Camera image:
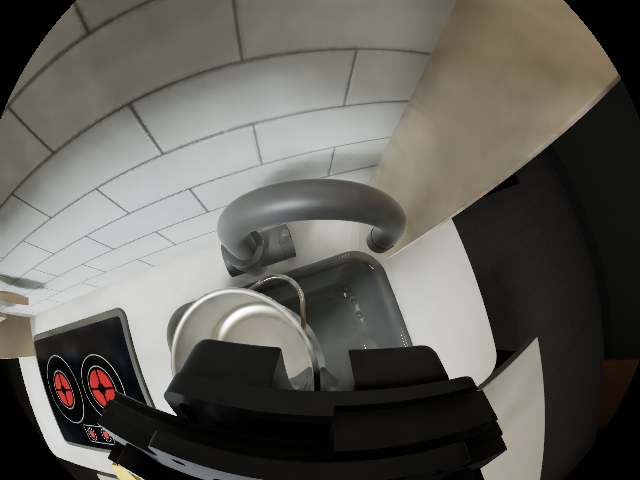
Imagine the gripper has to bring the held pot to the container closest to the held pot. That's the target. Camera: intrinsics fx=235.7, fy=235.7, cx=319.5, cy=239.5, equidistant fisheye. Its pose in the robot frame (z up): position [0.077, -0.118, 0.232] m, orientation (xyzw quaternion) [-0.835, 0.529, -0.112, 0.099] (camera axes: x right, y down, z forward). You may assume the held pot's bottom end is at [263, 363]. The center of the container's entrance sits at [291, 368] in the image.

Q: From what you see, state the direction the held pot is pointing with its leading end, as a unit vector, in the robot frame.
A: [0.07, -0.28, -0.96]
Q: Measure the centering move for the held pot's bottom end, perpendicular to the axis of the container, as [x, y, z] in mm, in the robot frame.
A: [2.1, -25.6, 0.0]
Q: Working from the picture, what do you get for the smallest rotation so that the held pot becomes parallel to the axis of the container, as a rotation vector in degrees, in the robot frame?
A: [16, 4, 0]
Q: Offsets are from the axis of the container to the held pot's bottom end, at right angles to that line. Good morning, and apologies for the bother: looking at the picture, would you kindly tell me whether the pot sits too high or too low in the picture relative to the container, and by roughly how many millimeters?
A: Too high, by 8.8 mm
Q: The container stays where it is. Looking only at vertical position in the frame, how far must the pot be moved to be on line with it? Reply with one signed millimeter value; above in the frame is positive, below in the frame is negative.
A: -8.8 mm
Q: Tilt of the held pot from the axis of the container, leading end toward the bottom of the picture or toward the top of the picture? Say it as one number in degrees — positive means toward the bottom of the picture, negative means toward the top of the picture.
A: +3
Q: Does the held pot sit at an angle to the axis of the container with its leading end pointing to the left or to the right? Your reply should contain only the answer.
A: Right
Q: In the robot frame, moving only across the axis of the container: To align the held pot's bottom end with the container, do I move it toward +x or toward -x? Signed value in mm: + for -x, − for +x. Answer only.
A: -2.1
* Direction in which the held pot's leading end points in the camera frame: [0.20, 0.33, 0.92]
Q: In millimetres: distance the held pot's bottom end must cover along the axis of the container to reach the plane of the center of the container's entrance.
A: Unclear from nearly end-on: roughly 1 to 25 mm. A side view would help.
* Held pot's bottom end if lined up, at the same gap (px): [291, 374]
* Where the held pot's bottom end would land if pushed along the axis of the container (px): [266, 359]
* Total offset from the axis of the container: 25.6 mm
